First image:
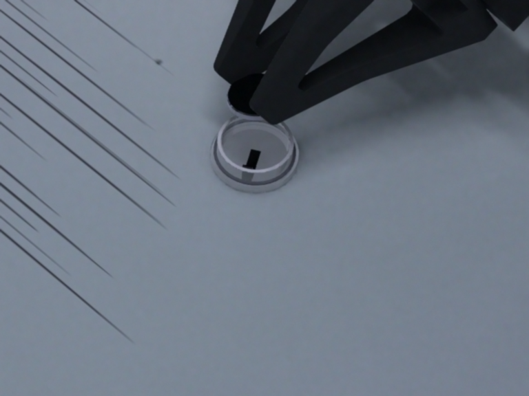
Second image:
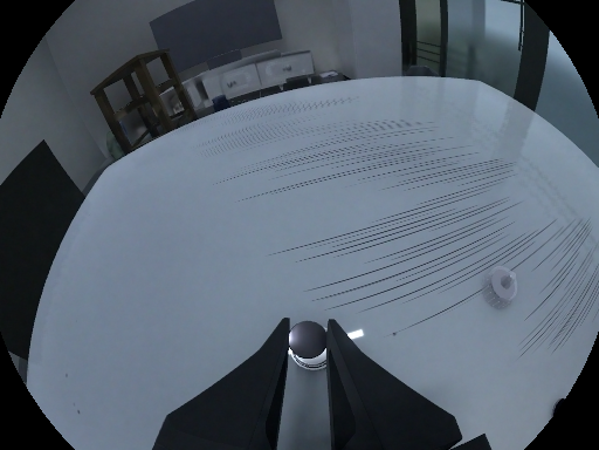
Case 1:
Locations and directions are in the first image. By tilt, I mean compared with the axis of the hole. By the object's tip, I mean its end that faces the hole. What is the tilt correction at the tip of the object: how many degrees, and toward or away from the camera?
8° away from the camera

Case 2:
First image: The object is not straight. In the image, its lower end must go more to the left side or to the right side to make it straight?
left
